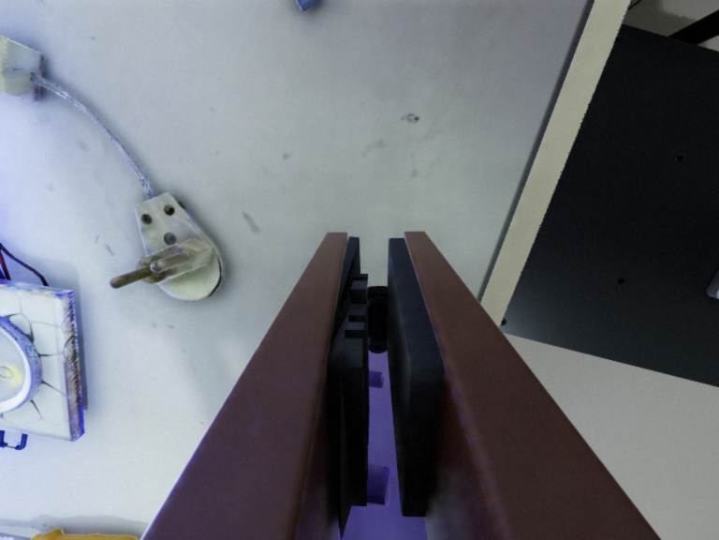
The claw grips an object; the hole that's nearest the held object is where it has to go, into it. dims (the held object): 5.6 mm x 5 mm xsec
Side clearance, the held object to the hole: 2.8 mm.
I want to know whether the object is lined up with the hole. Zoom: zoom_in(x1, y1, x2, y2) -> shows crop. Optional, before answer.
zoom_in(30, 130, 440, 540)
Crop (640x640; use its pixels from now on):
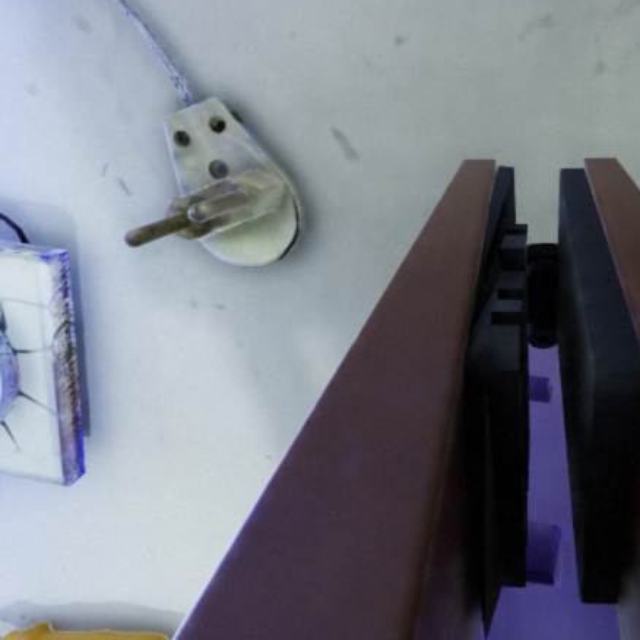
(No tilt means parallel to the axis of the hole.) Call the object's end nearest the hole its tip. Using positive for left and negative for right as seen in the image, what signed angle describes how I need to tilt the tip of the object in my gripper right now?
4°
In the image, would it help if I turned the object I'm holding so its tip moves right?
No
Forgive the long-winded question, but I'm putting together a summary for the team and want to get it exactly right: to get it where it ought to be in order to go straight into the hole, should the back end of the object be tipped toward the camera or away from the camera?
Away
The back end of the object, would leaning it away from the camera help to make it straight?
Yes
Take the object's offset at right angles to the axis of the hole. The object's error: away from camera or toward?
Away from the camera.
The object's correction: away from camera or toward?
Toward the camera.
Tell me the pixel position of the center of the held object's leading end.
[542, 336]
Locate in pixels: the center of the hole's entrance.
[528, 549]
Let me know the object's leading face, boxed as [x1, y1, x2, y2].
[524, 323, 560, 350]
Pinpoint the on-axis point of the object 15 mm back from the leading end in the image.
[543, 265]
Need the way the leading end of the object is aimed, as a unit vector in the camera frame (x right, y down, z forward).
[0.02, 0.78, 0.62]
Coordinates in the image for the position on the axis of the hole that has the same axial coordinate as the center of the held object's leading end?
[559, 356]
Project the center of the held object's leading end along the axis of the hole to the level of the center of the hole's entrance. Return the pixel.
[515, 518]
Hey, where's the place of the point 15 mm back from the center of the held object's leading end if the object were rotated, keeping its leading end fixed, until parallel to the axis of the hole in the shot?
[556, 243]
